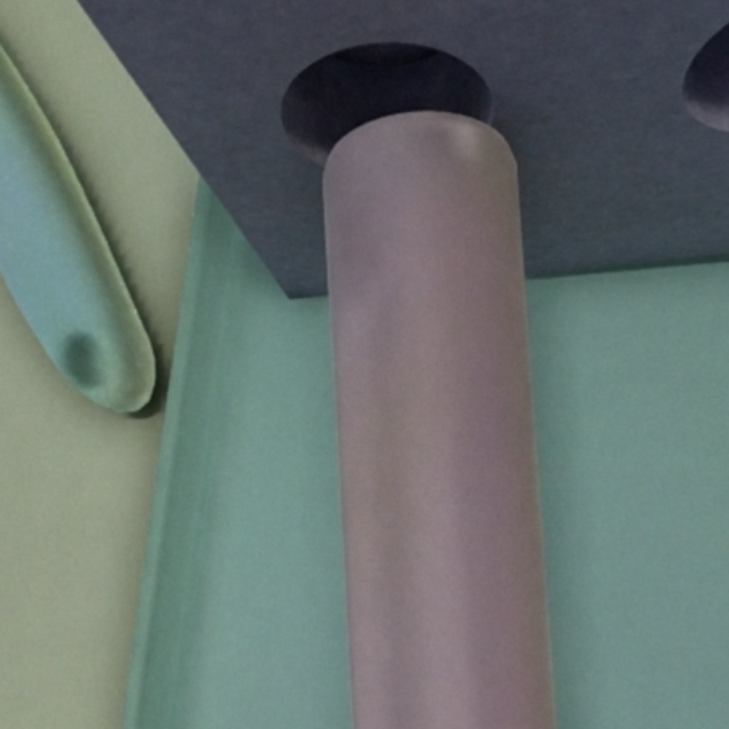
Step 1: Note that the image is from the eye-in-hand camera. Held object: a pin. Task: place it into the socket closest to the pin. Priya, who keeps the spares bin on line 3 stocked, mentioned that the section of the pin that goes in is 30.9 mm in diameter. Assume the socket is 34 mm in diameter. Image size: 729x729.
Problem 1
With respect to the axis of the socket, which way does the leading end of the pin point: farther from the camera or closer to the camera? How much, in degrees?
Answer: Closer, 1°
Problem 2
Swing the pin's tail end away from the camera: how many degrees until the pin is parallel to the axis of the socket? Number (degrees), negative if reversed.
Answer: -1
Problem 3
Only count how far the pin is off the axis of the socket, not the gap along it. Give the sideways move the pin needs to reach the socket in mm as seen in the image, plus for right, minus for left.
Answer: -4.5 mm
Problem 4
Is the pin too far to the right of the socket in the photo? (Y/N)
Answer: Y
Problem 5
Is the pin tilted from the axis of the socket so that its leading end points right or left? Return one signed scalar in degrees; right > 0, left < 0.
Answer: -1
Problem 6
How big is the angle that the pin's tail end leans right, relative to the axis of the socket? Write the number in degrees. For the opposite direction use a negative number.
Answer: 1
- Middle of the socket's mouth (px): [388, 119]
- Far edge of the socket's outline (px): [392, 179]
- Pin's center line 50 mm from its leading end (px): [438, 478]
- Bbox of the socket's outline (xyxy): [281, 42, 493, 179]
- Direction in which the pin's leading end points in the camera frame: [-0.06, -1.00, 0.08]
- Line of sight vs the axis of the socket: 56°
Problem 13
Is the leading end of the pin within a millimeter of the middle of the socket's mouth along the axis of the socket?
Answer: No
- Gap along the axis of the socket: 7.5 mm
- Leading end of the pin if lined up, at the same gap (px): [390, 164]
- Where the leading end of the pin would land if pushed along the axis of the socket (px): [416, 117]
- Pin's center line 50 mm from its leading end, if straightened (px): [434, 476]
